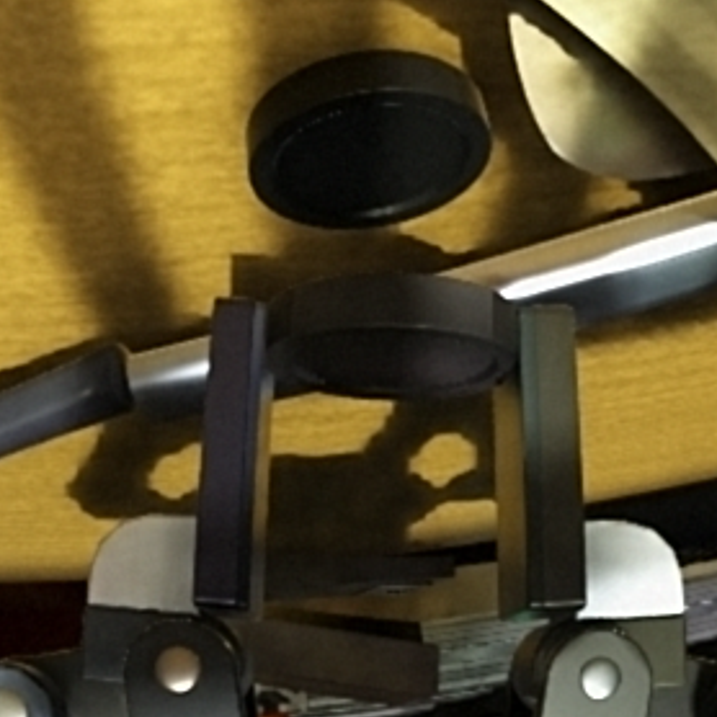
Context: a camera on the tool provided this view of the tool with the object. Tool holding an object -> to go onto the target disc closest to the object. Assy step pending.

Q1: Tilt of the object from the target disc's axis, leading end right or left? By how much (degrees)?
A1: 10° right
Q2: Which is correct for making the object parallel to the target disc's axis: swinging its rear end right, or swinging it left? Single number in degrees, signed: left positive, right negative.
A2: -10
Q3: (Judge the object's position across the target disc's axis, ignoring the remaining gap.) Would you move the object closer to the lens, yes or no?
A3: Yes
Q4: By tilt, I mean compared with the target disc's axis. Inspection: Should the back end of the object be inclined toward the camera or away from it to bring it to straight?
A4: The back end should be inclined 5° toward the camera.
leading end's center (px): (393, 318)
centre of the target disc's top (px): (371, 167)
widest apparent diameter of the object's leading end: 257 px
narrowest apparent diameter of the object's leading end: 85 px
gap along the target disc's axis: 19.0 mm
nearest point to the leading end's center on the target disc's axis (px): (394, 297)
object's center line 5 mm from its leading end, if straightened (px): (399, 355)
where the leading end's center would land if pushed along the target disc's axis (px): (371, 191)
